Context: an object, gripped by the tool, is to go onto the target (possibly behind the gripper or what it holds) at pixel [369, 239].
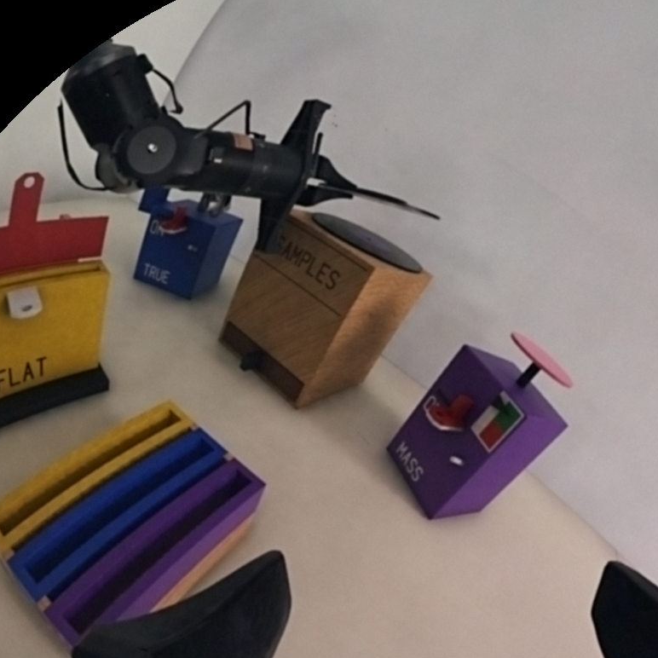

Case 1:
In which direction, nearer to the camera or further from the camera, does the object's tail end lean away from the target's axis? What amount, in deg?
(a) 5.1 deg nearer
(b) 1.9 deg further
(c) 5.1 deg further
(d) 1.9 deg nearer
c

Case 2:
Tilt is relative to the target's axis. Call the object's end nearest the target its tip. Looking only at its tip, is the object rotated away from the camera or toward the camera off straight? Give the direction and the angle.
Toward the camera, 5.1°

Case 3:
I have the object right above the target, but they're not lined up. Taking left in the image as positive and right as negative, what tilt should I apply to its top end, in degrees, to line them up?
-12.0°

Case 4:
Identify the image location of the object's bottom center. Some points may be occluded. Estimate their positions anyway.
x=379, y=201

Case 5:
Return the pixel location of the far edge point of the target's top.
x=372, y=231

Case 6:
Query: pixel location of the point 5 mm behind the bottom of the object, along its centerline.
x=380, y=197

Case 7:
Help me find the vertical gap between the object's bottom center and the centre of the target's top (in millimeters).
46

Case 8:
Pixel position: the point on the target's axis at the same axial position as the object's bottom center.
x=389, y=207

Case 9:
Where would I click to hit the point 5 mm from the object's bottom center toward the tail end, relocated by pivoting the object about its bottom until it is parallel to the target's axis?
x=381, y=197
